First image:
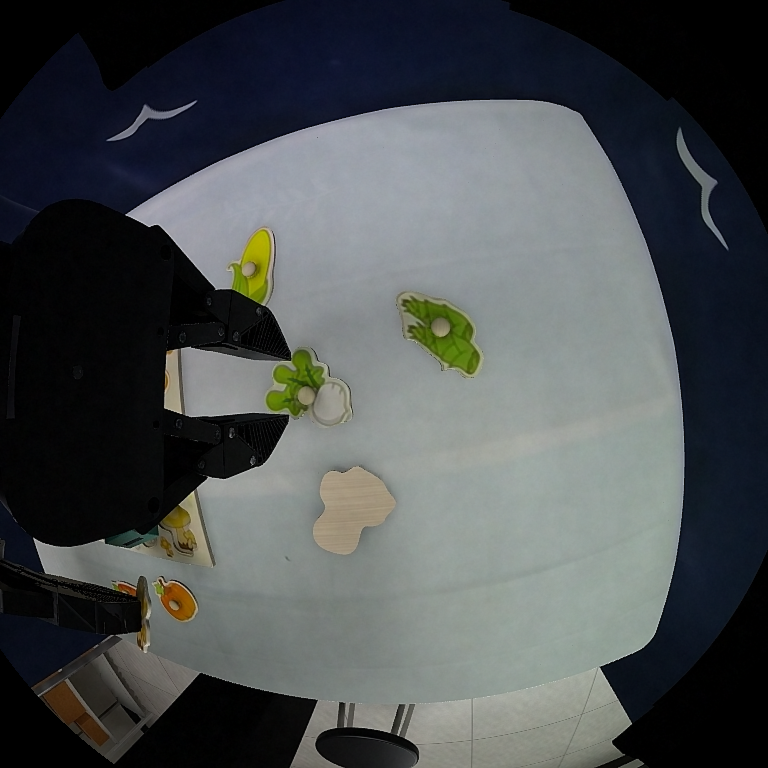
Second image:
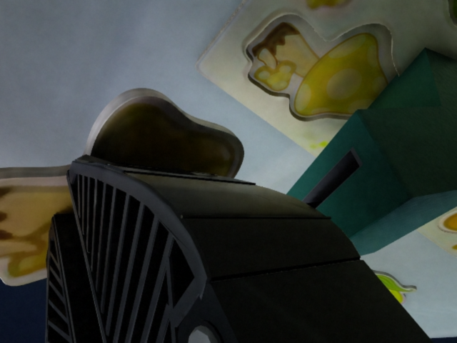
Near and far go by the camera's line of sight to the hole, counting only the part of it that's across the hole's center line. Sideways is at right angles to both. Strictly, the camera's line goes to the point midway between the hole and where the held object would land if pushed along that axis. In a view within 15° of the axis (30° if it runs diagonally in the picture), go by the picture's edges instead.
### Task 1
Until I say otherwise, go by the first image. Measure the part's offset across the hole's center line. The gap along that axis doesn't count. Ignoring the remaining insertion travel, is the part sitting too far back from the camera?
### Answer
Yes.
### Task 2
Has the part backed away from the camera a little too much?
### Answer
Yes
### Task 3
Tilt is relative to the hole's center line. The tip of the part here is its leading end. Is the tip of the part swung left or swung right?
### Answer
It's swung right.
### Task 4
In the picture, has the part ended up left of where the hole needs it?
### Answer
No
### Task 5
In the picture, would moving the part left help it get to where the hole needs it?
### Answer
Yes
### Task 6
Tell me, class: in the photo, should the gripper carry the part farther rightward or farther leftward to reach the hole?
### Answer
It should carry it farther leftward.
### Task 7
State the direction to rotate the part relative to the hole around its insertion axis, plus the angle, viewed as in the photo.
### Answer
clockwise, 12.4°
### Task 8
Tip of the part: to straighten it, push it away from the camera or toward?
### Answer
Toward
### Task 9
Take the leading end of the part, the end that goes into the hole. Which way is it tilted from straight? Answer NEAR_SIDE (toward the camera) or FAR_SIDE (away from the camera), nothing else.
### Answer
FAR_SIDE
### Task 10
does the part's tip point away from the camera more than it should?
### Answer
yes
